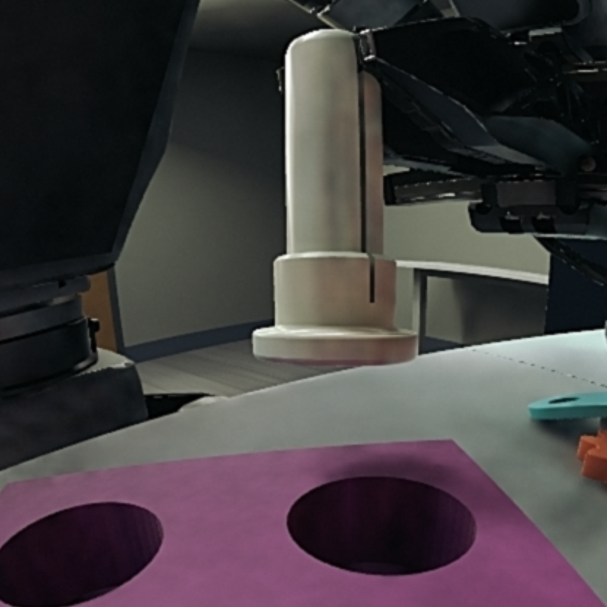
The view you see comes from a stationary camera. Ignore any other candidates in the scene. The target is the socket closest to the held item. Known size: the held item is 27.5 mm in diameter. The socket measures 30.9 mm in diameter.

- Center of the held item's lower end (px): (335, 360)
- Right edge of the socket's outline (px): (475, 521)
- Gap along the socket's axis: 22.3 mm
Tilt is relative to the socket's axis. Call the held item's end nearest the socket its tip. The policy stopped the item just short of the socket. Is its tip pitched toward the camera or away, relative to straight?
Its tip is pitched toward the camera.
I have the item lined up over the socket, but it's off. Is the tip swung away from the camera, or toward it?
Toward the camera.
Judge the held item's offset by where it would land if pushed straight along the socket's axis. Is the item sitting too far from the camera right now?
Yes
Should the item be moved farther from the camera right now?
No
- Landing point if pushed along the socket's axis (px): (336, 478)
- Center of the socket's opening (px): (382, 517)
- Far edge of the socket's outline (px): (379, 476)
